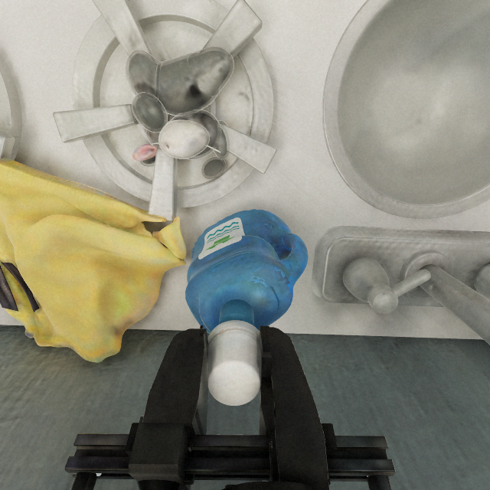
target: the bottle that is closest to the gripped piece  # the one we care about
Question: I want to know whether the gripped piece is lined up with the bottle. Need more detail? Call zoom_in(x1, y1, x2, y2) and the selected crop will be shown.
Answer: zoom_in(170, 280, 300, 410)
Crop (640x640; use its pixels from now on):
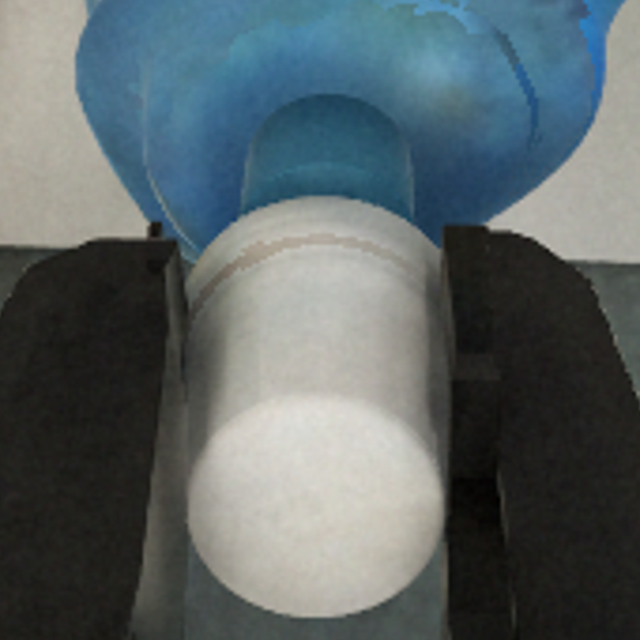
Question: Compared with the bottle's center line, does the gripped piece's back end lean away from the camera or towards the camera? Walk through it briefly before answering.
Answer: If it were straight, the gripped piece would be seen about 37° from end-on
It's seen about 33° from end-on
Its back end leans 37 - 33 = 4° towards the camera, so its leading end points away from the camera
Answer: Towards
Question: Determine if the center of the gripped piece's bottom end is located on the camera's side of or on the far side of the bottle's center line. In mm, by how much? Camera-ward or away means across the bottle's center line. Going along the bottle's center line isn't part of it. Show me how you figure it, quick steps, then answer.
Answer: Leading end at (322, 323), bottle at (326, 242)
Gap along the axis ≈ 1.5 mm
Pushed straight on, it lands at (322, 312)
Its miss has a component of 70.1 px away from the camera
Scale that way ≈ 9.82 px/mm
Offset = 70.1 / 9.82 = 7.1 mm
Answer: Far side, 7.1 mm
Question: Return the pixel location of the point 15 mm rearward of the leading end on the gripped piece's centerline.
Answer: (318, 433)
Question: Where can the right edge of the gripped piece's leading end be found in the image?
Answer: (465, 328)
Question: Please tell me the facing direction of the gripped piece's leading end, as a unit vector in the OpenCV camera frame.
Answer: [-0.01, -0.25, 0.97]
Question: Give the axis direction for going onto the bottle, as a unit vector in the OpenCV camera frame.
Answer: [0.00, -0.32, 0.95]
